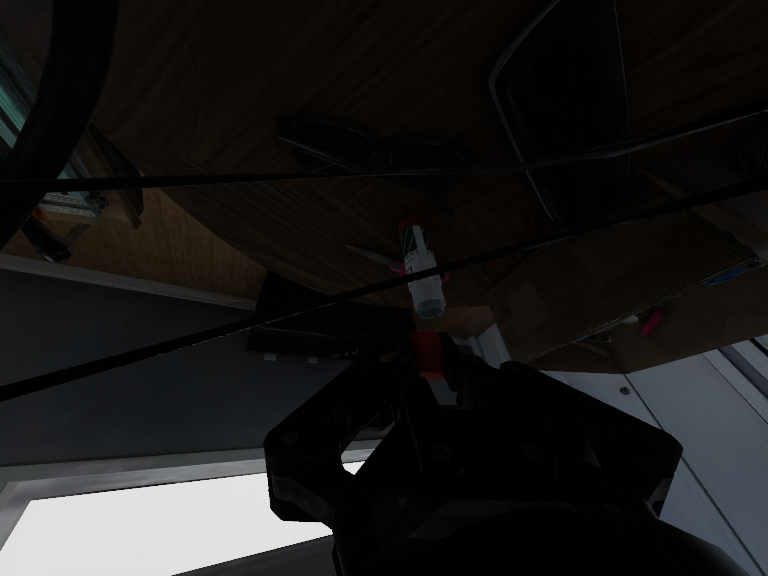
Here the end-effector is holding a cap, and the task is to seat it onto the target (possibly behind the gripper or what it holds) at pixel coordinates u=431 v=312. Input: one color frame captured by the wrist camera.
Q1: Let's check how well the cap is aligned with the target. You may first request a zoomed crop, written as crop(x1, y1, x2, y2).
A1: crop(350, 280, 480, 410)
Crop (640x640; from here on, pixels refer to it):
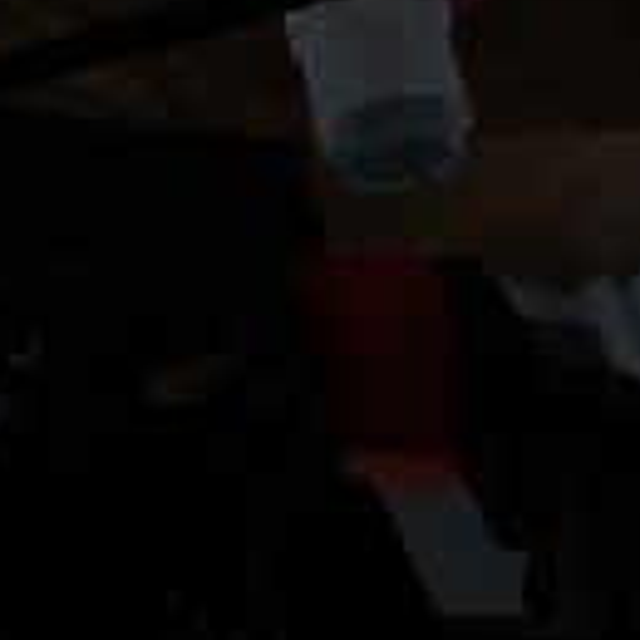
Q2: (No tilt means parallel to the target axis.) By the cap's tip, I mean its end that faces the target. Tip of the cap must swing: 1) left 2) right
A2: 1
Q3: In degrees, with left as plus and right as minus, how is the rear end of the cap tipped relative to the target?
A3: +4°
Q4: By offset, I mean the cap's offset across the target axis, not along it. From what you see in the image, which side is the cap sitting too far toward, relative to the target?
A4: The left
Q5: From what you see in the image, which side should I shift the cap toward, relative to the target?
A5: The right
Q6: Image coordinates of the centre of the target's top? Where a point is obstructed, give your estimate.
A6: (400, 161)
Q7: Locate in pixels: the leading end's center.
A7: (354, 289)
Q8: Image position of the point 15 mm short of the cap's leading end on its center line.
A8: (365, 392)
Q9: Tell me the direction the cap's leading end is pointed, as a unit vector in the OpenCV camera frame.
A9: [0.00, -0.81, 0.59]
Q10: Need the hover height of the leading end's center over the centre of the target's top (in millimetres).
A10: 18.2
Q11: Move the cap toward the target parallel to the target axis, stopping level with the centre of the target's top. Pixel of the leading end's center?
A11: (333, 180)
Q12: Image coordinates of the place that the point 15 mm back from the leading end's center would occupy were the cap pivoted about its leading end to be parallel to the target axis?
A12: (373, 391)
